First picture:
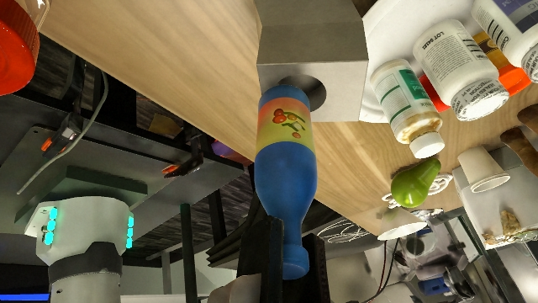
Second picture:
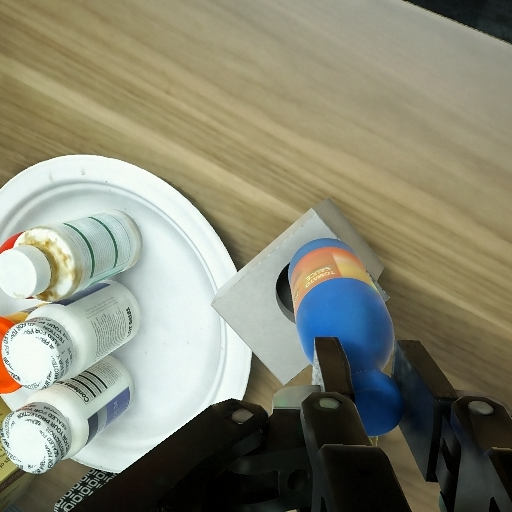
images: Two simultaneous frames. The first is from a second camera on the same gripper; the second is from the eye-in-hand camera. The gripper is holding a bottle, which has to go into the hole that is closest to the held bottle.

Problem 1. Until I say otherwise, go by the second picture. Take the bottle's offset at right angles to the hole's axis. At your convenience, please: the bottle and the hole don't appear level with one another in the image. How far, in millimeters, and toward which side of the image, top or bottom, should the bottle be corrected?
Toward the bottom, 9.5 mm
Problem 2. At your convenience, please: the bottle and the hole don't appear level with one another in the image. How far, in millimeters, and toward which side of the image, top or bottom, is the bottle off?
Toward the top, 9.5 mm
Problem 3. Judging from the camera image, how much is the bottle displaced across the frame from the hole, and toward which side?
4.8 mm toward the right
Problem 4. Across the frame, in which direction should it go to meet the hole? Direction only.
left
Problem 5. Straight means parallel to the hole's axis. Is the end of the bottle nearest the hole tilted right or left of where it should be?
left
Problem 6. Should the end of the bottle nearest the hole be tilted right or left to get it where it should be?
right
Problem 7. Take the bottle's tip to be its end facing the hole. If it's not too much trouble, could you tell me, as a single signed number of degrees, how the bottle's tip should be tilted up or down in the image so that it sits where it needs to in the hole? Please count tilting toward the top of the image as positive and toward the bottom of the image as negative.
-10°
